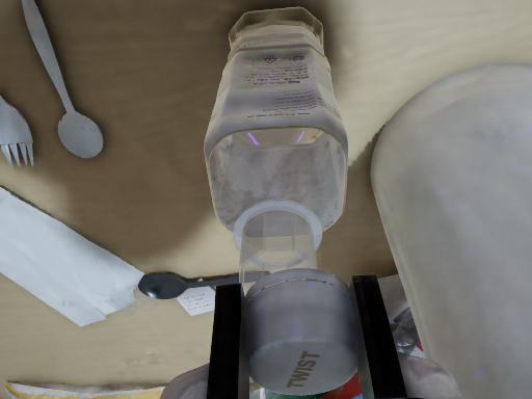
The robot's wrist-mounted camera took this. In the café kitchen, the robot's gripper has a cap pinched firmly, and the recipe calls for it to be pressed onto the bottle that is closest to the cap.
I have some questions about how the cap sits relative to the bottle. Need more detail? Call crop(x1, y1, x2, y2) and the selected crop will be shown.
crop(180, 179, 400, 399)
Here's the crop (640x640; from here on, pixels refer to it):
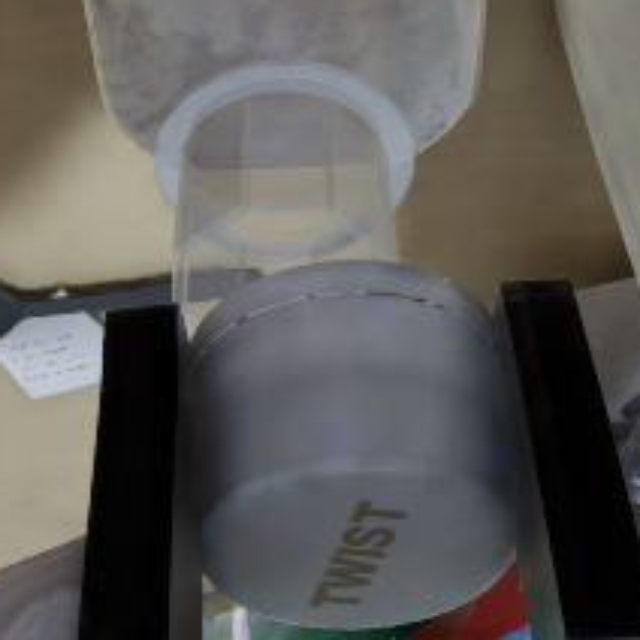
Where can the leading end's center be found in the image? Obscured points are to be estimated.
[343, 360]
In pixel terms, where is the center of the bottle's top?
[282, 287]
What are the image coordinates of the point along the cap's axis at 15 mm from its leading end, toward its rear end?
[354, 492]
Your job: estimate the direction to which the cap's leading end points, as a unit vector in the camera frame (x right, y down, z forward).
[-0.01, -0.66, 0.75]
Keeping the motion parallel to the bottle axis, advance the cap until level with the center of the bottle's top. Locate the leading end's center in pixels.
[339, 262]
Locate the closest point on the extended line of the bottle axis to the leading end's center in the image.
[282, 385]
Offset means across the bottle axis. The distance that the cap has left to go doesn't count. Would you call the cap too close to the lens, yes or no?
Yes
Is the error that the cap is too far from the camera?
No
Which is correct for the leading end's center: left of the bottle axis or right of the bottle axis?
right
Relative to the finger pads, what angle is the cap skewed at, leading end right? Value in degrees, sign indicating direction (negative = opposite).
0
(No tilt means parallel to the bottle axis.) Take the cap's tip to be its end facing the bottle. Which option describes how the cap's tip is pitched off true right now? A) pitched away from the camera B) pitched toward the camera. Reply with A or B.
B
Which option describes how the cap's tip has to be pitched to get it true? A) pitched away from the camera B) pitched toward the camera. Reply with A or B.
A
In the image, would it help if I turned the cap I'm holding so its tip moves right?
Yes
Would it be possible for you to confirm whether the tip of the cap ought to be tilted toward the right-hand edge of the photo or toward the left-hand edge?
It ought to be tilted toward the right-hand edge.
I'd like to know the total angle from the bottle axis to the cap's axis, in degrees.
4°
